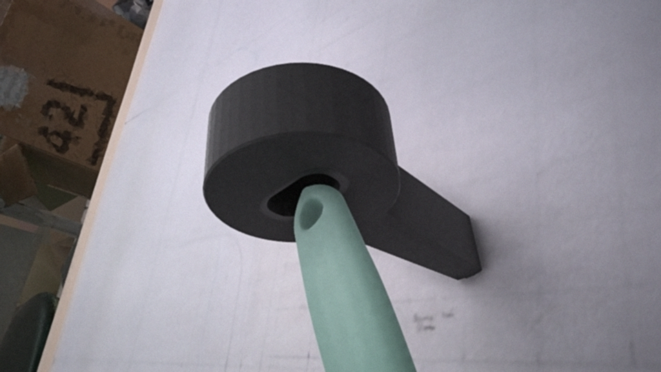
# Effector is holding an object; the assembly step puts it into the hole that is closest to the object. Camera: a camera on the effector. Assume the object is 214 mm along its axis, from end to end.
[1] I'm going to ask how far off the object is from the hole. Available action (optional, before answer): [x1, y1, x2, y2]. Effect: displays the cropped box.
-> [200, 42, 530, 372]
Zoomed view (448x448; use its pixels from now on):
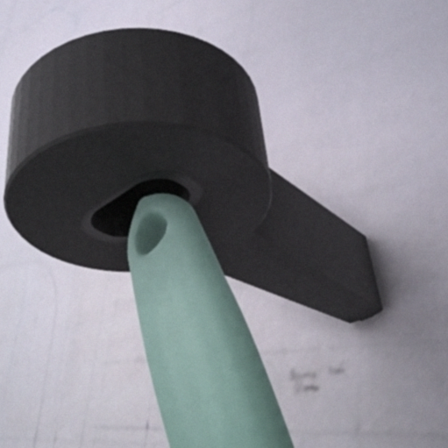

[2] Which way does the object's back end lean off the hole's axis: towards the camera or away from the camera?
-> towards

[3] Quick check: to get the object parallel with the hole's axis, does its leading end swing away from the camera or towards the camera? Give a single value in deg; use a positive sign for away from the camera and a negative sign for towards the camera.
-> -11

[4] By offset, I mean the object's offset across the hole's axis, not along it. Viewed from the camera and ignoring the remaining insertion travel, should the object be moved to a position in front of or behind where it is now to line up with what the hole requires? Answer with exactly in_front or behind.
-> behind

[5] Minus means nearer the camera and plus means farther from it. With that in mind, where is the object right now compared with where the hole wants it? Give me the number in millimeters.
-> -3.4 mm

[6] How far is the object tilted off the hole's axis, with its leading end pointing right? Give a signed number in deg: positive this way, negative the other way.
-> -11

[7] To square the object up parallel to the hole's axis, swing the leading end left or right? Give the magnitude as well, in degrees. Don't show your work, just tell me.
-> right, 11°

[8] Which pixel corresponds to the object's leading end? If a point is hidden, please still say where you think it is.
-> (152, 204)

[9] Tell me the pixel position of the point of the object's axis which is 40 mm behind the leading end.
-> (219, 406)

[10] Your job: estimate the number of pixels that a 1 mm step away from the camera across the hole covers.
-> 3.1

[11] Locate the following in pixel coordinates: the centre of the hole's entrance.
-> (139, 209)

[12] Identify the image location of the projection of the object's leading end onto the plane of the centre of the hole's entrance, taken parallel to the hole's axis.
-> (152, 197)

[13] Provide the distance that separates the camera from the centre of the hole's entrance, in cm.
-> 13.5 cm

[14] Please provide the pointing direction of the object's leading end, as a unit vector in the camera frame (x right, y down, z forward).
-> [-0.25, -0.68, 0.69]

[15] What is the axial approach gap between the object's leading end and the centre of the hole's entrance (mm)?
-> 1.4 mm

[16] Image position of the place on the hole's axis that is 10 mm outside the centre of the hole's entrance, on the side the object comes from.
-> (141, 258)

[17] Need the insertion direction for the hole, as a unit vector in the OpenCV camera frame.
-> [-0.06, -0.83, 0.56]

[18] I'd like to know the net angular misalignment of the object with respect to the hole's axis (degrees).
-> 16°
